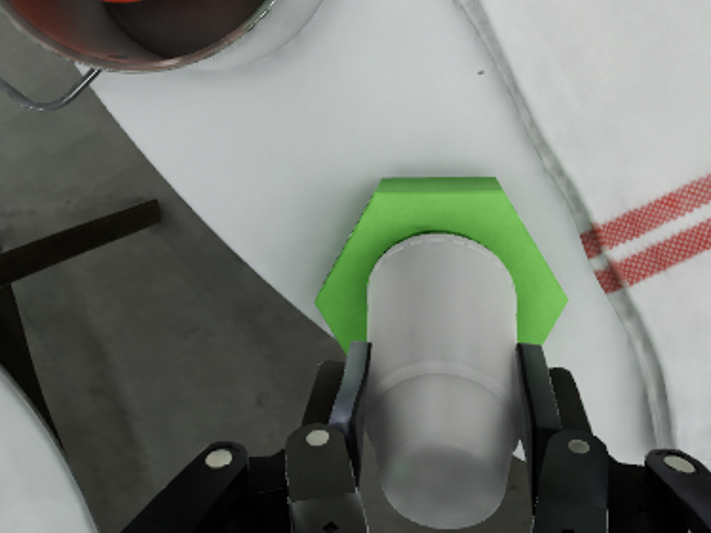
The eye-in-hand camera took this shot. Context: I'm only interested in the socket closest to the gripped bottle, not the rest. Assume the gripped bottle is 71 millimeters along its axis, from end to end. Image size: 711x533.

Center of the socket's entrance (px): (440, 301)
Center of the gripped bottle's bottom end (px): (441, 297)
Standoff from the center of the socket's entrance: 7.4 mm
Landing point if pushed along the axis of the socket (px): (441, 290)
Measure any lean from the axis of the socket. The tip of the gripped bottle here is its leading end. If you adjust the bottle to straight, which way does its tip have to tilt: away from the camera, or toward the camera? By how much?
Away from the camera, 15.0 degrees
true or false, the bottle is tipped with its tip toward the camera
true
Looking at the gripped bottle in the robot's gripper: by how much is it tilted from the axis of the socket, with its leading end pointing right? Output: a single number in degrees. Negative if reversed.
0.5
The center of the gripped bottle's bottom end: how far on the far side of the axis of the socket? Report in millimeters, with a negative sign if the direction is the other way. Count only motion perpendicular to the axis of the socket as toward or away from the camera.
-3.7
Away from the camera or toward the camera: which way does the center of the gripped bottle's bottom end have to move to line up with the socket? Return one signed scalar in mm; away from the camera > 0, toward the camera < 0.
3.7
